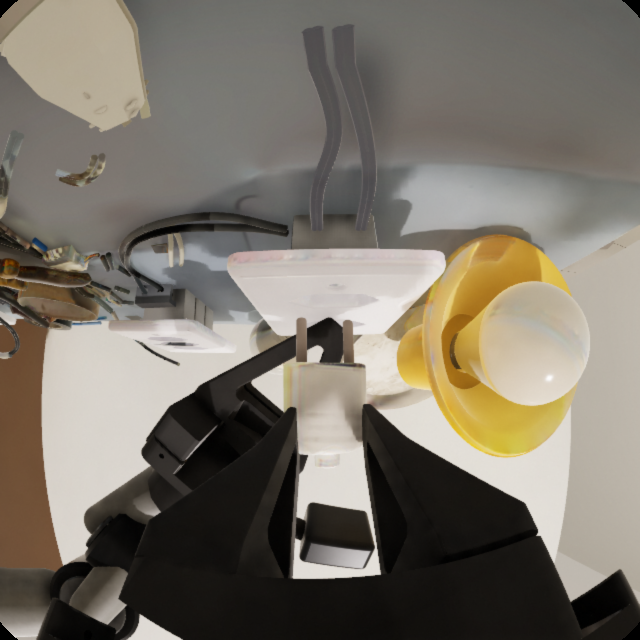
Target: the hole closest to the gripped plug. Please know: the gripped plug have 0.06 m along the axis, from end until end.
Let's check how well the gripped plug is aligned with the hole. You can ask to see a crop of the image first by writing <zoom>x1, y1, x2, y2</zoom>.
<zoom>160, 190, 450, 480</zoom>
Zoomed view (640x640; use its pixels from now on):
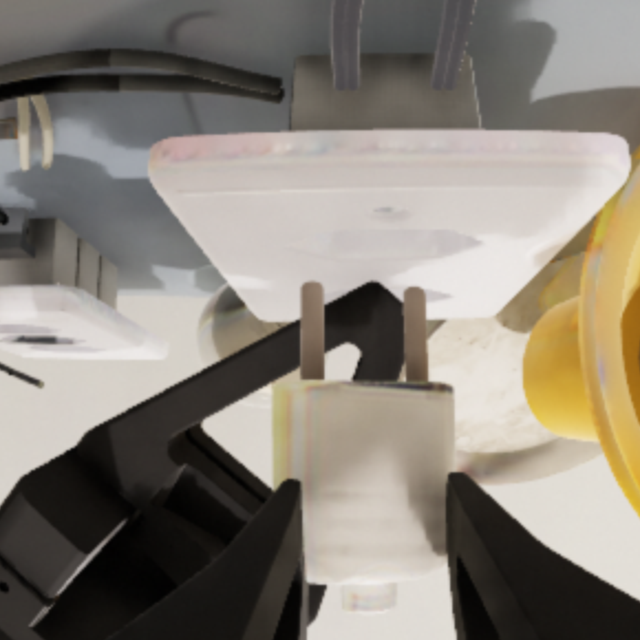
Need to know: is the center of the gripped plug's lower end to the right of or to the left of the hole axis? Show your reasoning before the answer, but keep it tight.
Leading end at [364, 284], hole at [387, 246]
Gap along the axis ≈ 8.4 mm
Pushed straight in, it lands at [363, 241]
Its miss has a component of 23.5 px to the left
Scale that way ≈ 5.19 px/mm
Offset = 23.5 / 5.19 = 4.5 mm
Answer: Left
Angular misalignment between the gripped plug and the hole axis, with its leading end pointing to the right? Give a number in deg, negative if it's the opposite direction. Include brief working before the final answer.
Leading end at [364, 284]
50 mm back along its center line: [368, 555]
If it were straight, that would be at [368, 555]
The difference has a component of 0.2 px to the right
At about 5.58 px/mm, that's 0.2 / 5.58 = 0.0 mm
Its rear end leans asin(0.0 / 50) = 0° that way
Answer: 0
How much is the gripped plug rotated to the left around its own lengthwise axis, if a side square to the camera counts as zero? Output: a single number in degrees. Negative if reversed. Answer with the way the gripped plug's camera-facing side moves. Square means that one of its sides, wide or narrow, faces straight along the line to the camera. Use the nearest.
-16
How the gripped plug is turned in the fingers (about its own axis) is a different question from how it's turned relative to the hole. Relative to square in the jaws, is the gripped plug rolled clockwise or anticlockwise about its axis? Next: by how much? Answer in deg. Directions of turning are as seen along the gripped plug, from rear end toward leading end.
16 degrees clockwise
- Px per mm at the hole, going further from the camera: 1.5
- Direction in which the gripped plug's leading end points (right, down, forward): [-0.01, -0.97, 0.24]
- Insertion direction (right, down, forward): [-0.01, -0.97, 0.23]
